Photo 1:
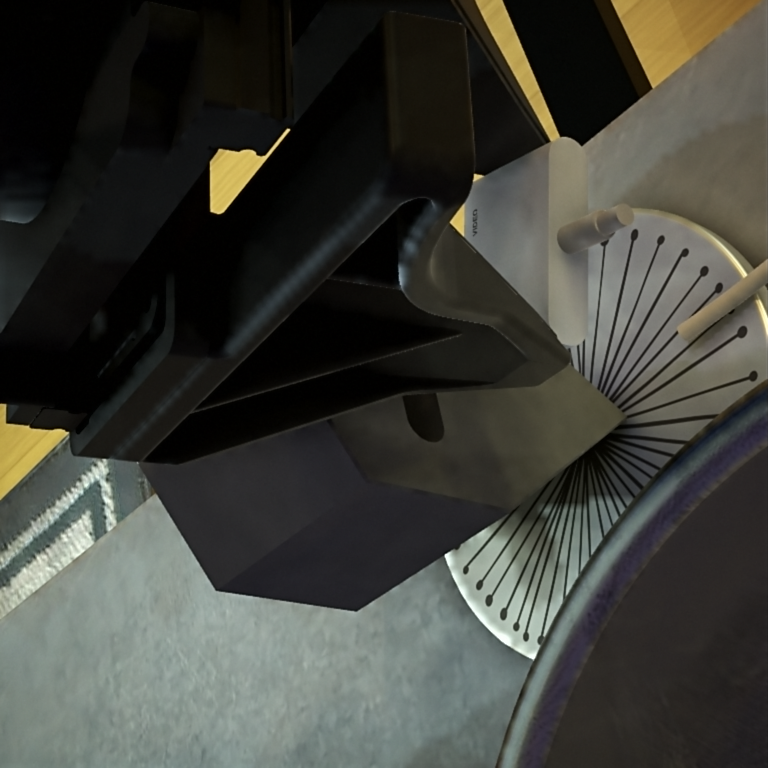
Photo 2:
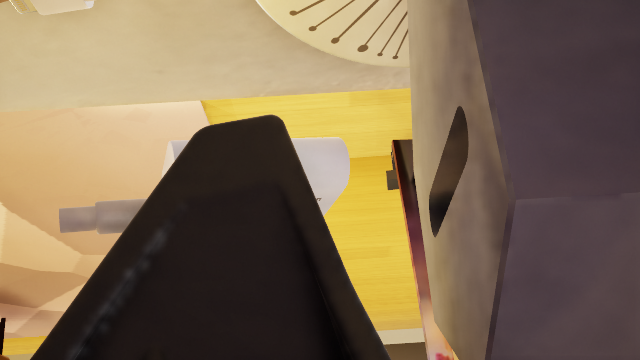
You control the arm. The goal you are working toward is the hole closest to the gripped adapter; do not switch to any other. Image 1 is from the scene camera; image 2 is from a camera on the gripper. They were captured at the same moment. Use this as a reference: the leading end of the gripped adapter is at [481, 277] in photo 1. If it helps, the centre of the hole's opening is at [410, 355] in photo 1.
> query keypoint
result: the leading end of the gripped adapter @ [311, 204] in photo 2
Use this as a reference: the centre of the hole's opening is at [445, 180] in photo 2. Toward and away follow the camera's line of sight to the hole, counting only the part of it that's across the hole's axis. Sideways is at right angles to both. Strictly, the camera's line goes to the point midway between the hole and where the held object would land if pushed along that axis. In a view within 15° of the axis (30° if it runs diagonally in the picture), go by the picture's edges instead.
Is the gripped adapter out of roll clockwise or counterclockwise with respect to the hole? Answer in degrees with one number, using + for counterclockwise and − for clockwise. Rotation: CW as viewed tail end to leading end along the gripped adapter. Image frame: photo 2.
0

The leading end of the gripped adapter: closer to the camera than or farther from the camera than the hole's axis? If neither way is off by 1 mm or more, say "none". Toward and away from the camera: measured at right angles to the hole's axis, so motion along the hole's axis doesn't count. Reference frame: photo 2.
Farther

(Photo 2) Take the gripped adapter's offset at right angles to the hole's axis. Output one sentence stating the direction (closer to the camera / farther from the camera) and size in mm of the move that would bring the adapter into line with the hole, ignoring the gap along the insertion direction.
Move it 1.9 mm closer to the camera.
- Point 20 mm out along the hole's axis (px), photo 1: [479, 302]
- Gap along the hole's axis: 23.6 mm

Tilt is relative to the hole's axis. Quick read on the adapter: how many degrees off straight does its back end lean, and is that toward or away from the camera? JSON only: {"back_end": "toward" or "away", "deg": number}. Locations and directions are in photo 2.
{"back_end": "toward", "deg": 22}

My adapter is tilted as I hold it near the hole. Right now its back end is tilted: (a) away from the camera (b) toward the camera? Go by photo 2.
b
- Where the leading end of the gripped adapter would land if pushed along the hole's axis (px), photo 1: [401, 340]
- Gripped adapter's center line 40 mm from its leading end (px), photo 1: [621, 217]
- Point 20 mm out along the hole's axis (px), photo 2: [331, 186]

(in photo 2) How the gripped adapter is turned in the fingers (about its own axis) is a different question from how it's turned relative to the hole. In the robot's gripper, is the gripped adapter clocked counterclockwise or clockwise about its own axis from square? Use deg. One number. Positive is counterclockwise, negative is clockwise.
0
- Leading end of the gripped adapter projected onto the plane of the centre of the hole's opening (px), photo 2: [444, 196]
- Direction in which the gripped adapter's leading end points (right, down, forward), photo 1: [-0.53, 0.19, 0.83]
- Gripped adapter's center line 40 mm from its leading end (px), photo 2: [67, 219]
